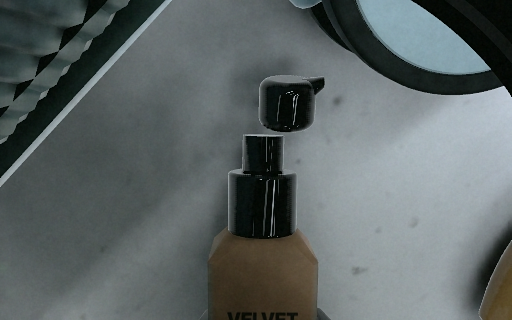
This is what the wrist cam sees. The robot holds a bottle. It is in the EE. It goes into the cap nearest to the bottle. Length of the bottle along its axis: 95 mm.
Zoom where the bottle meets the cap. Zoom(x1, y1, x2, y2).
zoom(180, 80, 360, 260)
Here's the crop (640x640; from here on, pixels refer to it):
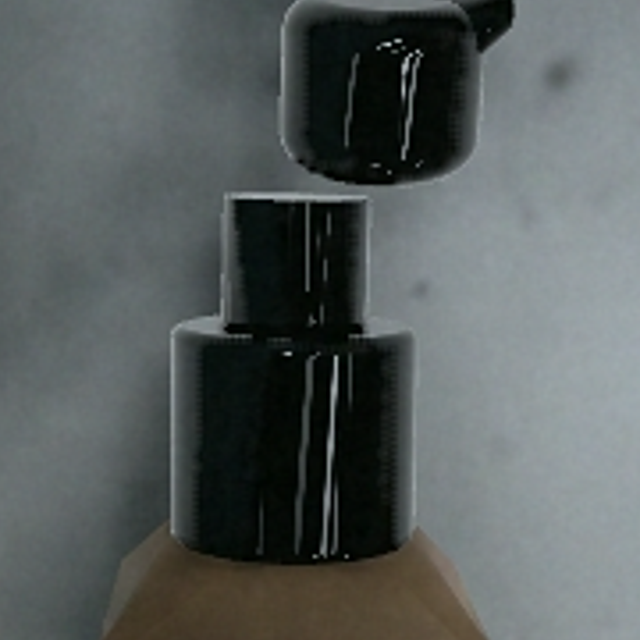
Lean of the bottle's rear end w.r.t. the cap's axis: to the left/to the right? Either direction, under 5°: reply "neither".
neither
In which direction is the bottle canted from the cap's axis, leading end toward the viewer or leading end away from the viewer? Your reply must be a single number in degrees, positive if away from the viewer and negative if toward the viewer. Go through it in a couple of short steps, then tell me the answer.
Leading end at (297, 196)
30 mm back along its center line: (292, 576)
If it were straight, that would be at (286, 540)
The difference has a component of 46.9 px toward the viewer
At about 6.11 px/mm, that's 46.9 / 6.11 = 7.7 mm
Its rear end leans asin(7.7 / 30) = 15° that way, so its leading end points away from the viewer
So: +15
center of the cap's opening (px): (377, 164)
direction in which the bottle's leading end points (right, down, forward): [0.01, -1.00, -0.10]
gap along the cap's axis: 3.2 mm
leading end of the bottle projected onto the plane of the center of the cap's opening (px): (298, 156)
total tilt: 15°
